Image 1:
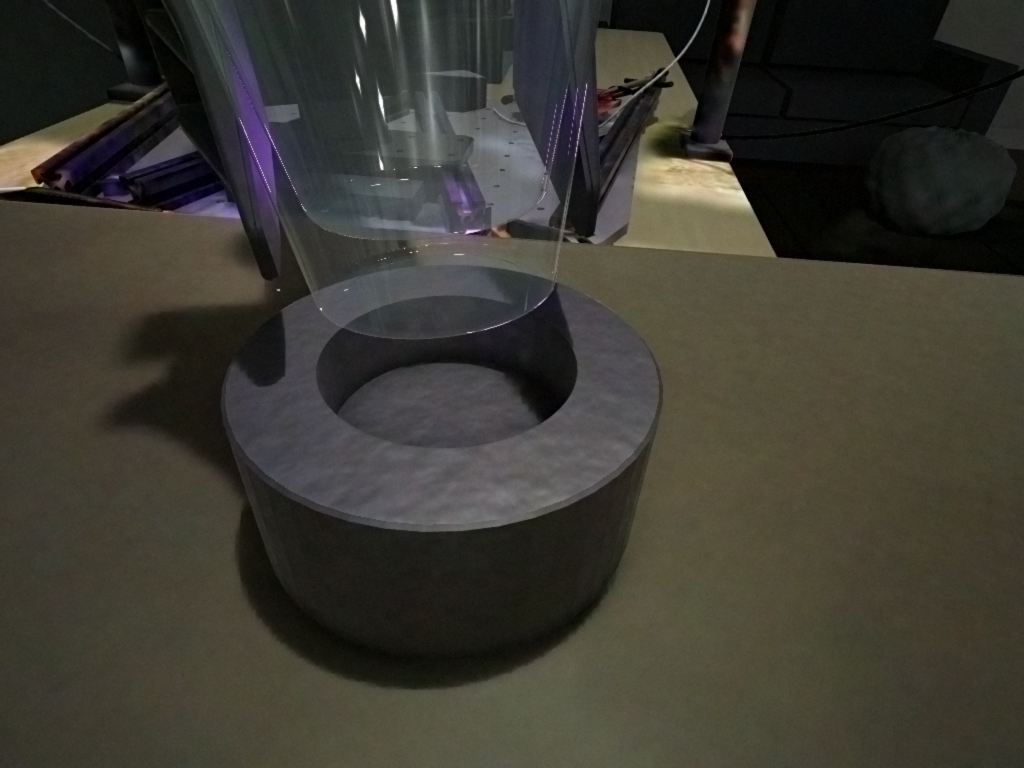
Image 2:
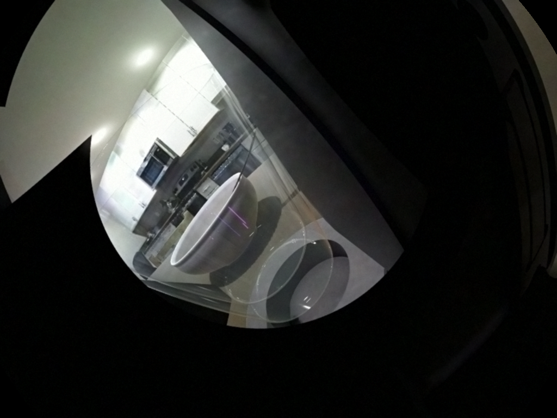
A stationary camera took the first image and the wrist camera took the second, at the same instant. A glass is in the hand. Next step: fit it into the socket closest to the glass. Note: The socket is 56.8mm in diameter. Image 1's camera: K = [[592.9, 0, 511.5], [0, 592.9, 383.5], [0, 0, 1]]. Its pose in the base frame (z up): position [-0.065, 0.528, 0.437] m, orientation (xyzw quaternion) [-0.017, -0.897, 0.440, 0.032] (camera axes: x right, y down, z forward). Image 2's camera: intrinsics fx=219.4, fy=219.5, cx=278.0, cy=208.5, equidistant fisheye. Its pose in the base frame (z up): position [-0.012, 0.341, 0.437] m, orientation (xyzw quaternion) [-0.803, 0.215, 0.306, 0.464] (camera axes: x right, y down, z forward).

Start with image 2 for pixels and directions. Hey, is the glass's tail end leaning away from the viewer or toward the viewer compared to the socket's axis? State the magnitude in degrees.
Toward, 8 deg
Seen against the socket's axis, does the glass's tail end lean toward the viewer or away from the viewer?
Toward
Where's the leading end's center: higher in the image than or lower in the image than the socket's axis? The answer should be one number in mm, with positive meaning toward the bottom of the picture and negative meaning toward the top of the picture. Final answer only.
0.5
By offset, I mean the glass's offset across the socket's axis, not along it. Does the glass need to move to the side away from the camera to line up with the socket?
Yes
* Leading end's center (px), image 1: [438, 288]
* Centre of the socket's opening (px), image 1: [449, 358]
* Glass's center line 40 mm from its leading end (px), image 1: [412, 76]
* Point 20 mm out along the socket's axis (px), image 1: [447, 277]
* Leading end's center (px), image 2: [287, 274]
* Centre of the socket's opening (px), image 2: [303, 283]
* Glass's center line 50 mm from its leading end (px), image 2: [205, 211]
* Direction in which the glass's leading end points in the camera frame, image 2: [0.62, 0.61, 0.50]
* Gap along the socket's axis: 15.2 mm
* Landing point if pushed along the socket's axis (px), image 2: [307, 287]
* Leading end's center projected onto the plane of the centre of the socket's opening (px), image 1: [440, 347]
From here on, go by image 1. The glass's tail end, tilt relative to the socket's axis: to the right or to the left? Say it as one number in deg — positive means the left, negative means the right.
4
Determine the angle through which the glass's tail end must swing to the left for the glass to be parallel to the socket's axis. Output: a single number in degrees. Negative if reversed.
-4
